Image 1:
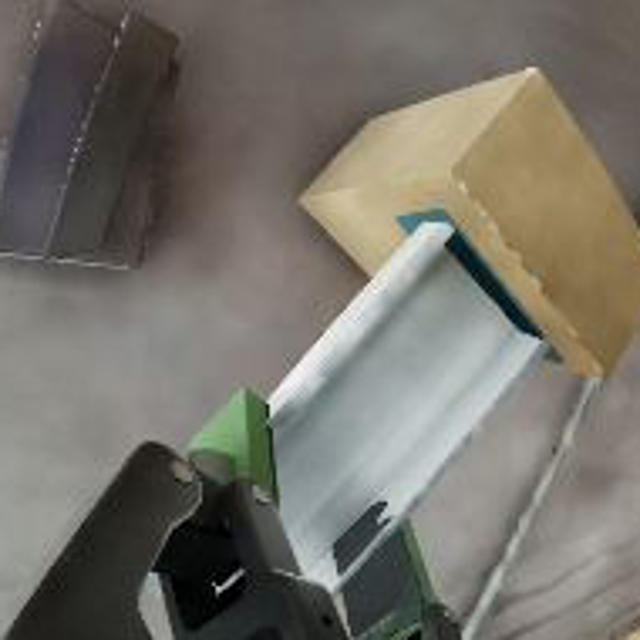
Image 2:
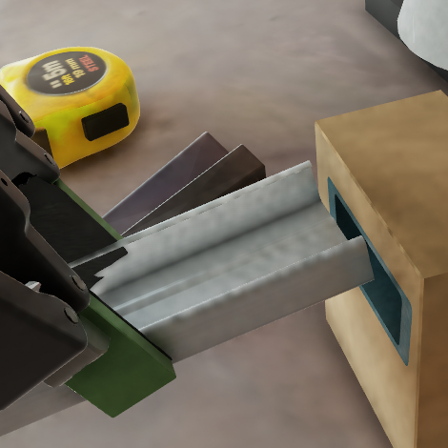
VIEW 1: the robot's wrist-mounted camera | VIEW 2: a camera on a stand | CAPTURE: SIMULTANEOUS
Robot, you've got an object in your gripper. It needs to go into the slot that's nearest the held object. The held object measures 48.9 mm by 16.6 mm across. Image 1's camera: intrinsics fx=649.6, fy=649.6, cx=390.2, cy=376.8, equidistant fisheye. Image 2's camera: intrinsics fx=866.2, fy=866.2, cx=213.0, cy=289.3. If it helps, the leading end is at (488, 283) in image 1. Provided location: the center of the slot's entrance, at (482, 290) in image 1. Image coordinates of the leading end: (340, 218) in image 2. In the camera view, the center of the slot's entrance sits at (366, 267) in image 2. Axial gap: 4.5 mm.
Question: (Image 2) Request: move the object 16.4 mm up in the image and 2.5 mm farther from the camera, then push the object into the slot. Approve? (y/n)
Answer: No. That move goes the wrong way. Swing the object's rear end 8° up in the image and 6° closer to the camera, pivoting on its leading end. Turn it 3° clockwise, as seen from its rear end. Shift the object 16.4 mm down in the image and 2.5 mm farther from the camera. Then push it straight in.
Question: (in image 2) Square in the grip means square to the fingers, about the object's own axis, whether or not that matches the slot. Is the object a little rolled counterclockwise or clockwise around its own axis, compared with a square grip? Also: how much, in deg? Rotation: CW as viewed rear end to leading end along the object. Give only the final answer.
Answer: counterclockwise, 3°
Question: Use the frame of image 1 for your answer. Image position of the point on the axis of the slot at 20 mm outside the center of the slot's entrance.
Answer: (445, 342)
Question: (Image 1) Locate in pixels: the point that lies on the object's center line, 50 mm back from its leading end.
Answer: (368, 423)
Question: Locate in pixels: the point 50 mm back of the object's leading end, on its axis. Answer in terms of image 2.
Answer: (187, 282)
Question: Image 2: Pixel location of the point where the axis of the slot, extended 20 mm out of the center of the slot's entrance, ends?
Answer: (303, 284)
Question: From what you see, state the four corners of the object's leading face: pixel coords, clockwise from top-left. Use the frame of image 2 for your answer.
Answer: (307, 158), (365, 240), (376, 284), (320, 199)
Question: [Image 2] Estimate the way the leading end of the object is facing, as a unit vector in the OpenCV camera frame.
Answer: [0.92, -0.39, -0.01]
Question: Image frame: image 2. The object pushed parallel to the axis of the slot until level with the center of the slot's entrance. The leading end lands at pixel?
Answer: (354, 214)
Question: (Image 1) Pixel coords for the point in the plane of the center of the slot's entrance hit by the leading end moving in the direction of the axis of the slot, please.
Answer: (496, 271)
